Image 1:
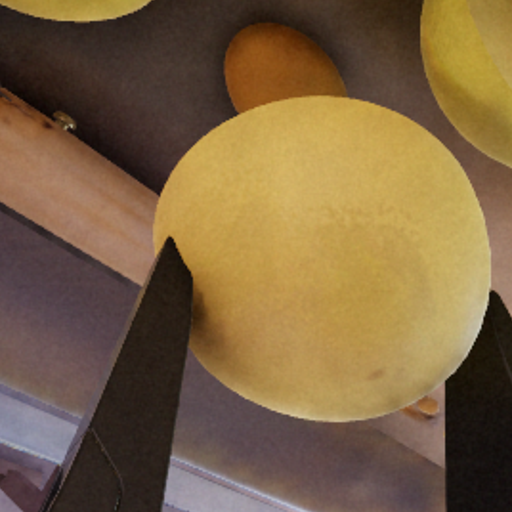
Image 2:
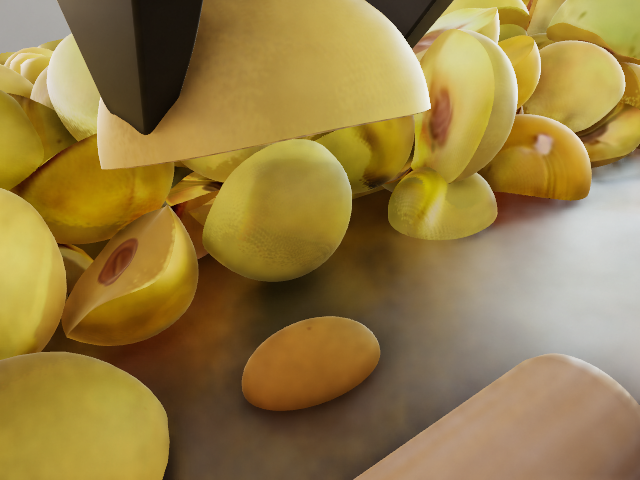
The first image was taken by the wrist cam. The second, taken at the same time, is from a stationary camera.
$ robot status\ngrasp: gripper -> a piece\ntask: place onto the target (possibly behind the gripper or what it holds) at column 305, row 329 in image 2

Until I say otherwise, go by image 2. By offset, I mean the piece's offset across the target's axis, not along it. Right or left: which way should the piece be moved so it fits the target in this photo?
left

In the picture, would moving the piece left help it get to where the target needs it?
Yes

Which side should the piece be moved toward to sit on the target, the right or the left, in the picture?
left

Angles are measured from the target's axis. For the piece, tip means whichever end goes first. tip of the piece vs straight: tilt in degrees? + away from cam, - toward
-4.7°

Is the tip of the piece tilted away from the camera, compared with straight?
No

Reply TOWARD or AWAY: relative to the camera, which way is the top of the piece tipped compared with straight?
AWAY
